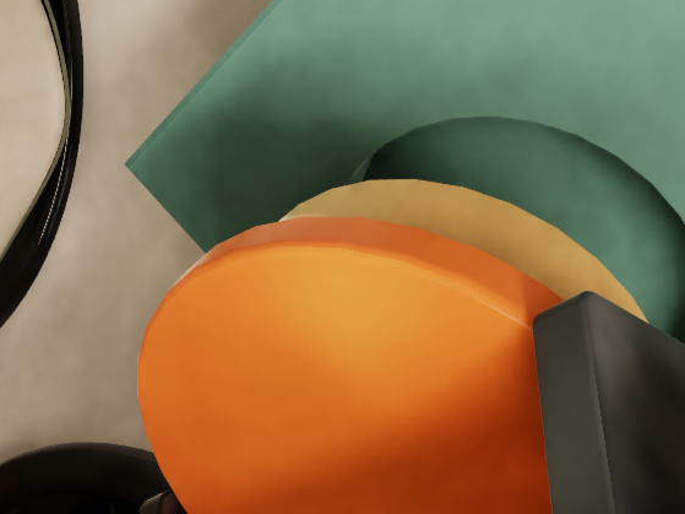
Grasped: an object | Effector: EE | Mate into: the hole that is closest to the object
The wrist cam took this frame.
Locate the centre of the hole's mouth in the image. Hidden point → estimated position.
[500, 298]
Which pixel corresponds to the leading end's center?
[441, 365]
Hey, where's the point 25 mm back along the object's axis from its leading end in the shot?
[383, 479]
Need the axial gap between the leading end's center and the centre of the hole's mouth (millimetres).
29 mm
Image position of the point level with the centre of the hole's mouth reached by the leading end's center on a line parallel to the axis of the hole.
[491, 274]
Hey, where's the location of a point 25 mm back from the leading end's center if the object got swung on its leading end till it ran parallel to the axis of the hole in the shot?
[383, 470]
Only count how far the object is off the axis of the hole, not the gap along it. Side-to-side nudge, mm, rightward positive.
3 mm
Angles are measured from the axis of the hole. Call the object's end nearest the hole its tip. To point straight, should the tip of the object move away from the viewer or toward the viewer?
away
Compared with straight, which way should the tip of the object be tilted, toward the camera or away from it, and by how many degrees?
Away from the camera, 4°
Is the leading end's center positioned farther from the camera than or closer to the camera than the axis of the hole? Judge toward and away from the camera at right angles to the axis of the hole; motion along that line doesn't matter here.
Closer
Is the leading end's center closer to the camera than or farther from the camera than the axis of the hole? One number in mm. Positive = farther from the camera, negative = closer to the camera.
-4
